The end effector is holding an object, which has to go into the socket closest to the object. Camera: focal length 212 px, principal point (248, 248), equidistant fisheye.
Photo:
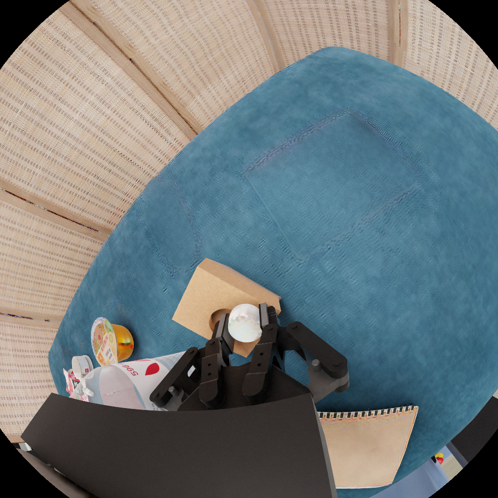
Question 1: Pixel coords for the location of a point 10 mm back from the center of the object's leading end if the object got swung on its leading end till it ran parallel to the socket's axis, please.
(245, 323)
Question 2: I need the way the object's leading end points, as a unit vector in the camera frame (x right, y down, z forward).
[0.03, -0.24, 0.97]
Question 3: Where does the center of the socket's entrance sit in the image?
(227, 324)
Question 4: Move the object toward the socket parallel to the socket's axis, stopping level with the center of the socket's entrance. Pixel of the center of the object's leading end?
(246, 313)
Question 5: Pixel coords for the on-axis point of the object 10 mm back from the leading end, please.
(245, 323)
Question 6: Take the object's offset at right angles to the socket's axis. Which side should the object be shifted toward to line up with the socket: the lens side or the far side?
the far side
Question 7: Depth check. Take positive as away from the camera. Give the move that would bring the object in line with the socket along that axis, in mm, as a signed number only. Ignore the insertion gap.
+18
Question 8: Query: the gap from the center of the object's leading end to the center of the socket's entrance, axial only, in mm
9 mm
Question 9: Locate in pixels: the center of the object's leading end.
(246, 317)
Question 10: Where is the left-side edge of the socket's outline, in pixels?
(208, 320)
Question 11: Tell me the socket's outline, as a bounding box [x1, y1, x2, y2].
[209, 308, 245, 339]
